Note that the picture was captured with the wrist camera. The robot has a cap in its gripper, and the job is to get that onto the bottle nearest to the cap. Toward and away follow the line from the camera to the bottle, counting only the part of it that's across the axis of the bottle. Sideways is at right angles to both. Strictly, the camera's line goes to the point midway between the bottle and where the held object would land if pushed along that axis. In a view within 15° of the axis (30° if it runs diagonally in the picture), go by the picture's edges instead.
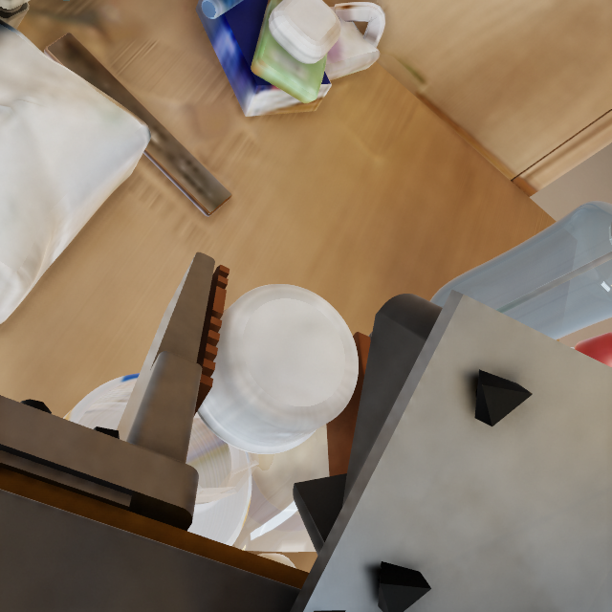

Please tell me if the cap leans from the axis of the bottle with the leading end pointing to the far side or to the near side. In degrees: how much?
far side, 5°

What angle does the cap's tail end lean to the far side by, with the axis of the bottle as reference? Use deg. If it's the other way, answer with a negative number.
-5

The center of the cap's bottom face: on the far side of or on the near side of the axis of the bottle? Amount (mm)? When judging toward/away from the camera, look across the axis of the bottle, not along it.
near side, 4 mm

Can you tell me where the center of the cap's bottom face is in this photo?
(258, 378)

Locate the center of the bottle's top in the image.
(215, 445)

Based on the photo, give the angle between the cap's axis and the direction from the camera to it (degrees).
29°

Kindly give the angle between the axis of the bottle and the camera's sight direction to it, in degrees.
28°

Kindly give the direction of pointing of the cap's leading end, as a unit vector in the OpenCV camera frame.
[-0.45, 0.38, 0.81]

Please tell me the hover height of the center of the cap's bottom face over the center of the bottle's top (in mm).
37 mm

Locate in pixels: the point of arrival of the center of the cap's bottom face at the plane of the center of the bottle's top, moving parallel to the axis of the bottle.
(185, 424)

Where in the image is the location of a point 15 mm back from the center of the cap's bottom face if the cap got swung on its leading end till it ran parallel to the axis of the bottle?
(297, 354)

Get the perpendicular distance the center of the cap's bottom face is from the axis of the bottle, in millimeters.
9 mm
